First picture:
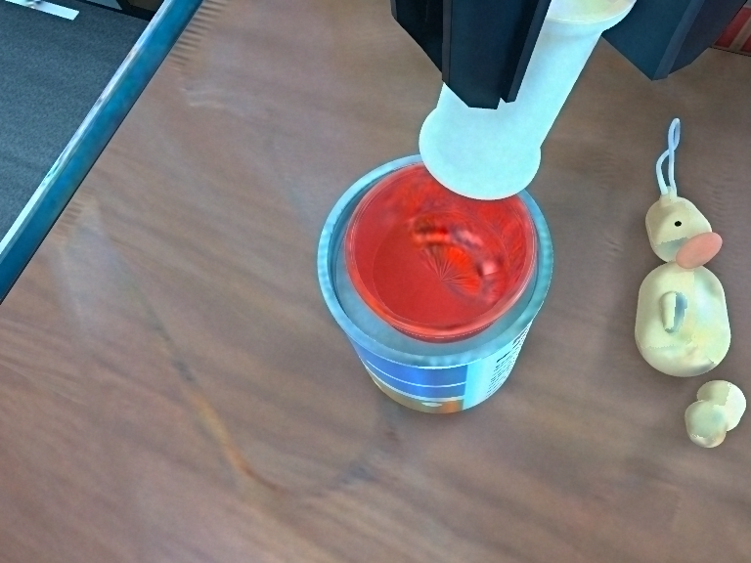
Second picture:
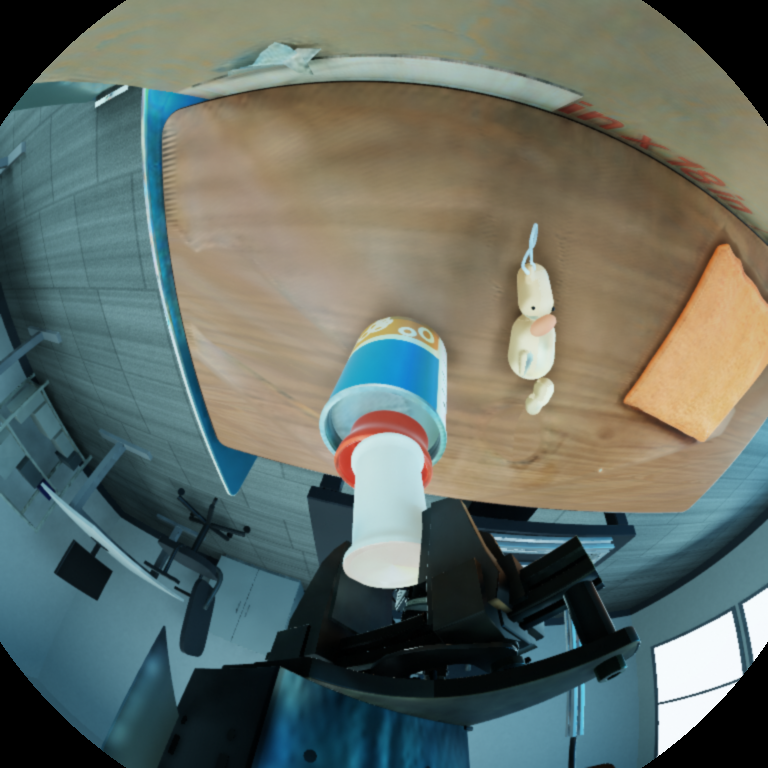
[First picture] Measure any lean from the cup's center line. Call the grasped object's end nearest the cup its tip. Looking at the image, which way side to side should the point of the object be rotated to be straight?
Right
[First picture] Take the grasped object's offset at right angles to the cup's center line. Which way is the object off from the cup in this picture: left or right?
right
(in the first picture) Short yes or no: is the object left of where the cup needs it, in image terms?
No
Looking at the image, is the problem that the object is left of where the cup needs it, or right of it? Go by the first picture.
It's right of it.
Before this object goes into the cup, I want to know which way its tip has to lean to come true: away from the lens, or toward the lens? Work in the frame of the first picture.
Away from the lens
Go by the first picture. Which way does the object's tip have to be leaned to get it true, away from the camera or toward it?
Away
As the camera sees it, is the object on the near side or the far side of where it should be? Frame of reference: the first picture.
the far side
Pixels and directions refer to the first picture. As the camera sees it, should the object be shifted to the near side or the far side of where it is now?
the near side
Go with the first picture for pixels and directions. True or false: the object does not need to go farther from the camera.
True
